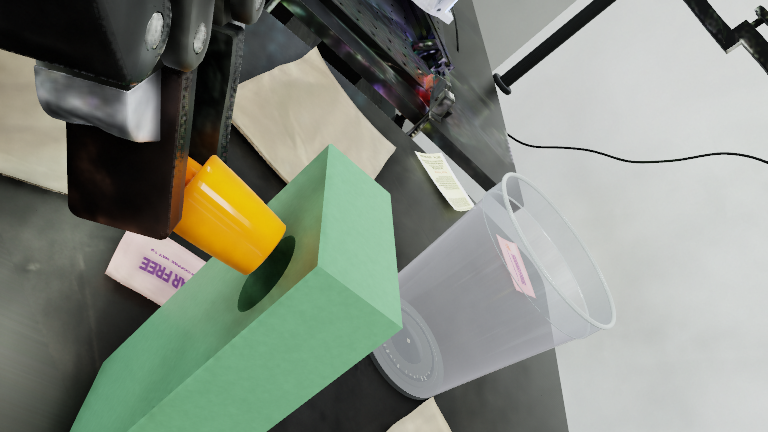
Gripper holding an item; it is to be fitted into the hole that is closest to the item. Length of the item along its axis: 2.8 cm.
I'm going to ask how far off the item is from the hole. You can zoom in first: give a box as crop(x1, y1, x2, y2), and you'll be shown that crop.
crop(100, 120, 330, 350)
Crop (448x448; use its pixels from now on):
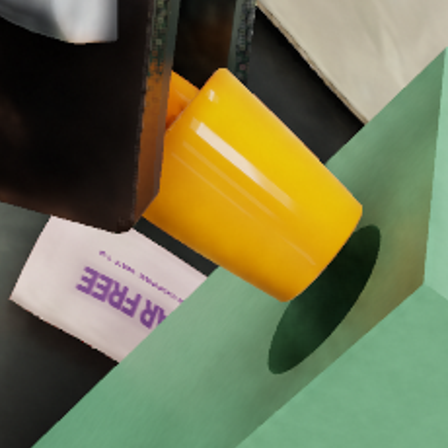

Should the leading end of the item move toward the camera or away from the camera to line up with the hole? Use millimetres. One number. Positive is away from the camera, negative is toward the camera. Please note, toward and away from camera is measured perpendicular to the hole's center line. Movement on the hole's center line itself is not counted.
0.8

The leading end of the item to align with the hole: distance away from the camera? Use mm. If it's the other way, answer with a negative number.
0.8

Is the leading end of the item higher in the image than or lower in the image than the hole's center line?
higher

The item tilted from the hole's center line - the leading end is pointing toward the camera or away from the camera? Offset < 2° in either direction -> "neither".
toward

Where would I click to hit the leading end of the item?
(323, 255)

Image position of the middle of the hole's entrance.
(323, 297)

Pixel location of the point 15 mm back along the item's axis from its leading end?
(225, 174)

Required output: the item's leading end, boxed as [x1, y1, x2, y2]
[282, 207, 365, 305]

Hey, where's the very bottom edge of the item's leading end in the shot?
(282, 304)

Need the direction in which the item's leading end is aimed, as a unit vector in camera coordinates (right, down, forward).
[0.72, 0.64, 0.27]

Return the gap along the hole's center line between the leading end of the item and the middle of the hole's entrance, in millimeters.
3.4

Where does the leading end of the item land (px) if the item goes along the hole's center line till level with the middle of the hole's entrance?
(345, 271)

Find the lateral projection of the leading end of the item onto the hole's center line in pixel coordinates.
(301, 281)

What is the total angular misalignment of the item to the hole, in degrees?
8
